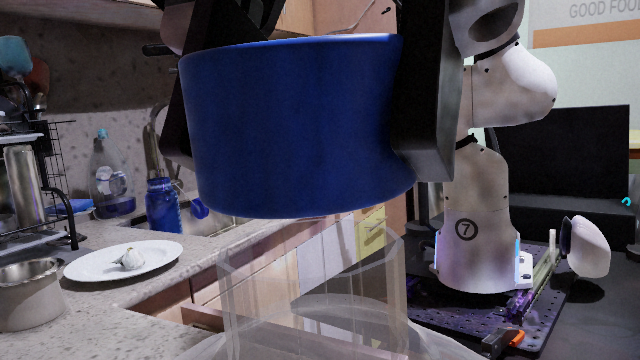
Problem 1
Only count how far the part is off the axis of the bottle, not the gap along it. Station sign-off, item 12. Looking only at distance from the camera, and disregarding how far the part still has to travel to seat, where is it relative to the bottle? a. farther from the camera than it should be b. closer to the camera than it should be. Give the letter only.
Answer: a
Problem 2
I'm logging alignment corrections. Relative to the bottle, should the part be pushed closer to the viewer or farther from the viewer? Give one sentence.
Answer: It should be pushed closer to the viewer.
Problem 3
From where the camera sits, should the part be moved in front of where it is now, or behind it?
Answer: in front
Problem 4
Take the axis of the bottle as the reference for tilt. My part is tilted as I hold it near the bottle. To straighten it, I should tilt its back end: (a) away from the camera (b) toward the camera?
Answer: a
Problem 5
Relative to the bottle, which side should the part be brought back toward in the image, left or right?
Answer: Left
